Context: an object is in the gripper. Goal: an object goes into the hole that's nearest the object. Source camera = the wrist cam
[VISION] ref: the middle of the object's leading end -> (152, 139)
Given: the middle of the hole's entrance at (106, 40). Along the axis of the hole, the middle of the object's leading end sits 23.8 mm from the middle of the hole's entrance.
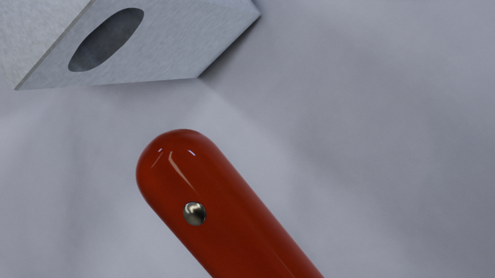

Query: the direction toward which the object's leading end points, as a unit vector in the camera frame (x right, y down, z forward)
[-0.65, -0.76, 0.03]
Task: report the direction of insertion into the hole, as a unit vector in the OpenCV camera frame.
[-0.63, -0.77, 0.11]
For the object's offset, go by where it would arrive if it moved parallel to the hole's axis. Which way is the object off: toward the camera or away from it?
Toward the camera, 3.4 mm.
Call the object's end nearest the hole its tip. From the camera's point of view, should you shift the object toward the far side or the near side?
The far side
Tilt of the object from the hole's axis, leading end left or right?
left
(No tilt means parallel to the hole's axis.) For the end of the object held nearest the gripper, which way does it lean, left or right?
right
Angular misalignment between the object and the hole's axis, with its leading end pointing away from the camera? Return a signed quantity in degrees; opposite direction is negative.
-4.6
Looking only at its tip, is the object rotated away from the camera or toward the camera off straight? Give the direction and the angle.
Toward the camera, 4.6°
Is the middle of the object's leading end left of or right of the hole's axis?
left
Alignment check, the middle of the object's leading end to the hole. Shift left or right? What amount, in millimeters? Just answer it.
right, 5.3 mm
